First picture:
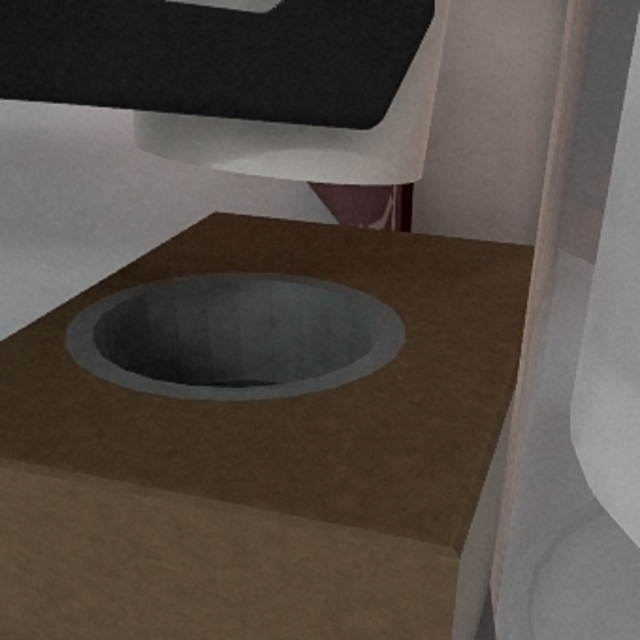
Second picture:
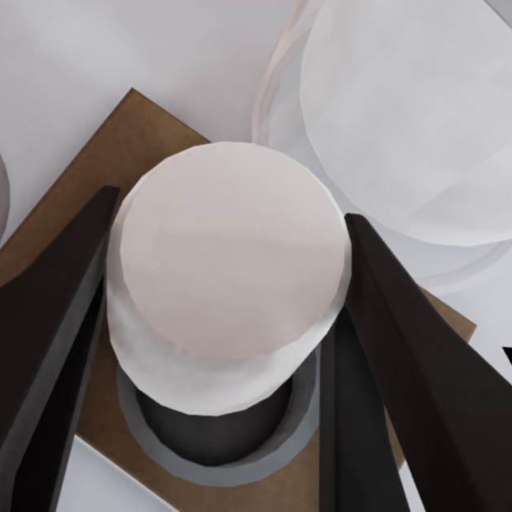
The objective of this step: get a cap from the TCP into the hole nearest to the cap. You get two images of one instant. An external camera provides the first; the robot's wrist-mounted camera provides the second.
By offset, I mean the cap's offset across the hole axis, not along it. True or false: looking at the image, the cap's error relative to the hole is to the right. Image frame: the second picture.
False
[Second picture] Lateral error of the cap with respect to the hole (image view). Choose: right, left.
Left
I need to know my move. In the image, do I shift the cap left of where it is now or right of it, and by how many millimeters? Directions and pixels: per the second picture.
Right of it, 6.5 mm
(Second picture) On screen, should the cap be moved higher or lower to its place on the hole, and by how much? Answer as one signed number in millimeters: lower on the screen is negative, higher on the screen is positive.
-7.9 mm
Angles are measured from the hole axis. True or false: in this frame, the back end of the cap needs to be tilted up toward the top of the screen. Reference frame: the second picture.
False
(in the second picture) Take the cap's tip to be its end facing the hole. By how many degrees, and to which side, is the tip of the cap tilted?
3.6° to the right
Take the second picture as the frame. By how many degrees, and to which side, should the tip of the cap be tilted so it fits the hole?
3.6° to the left
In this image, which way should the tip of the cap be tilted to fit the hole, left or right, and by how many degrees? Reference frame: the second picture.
Left, 3.6 degrees
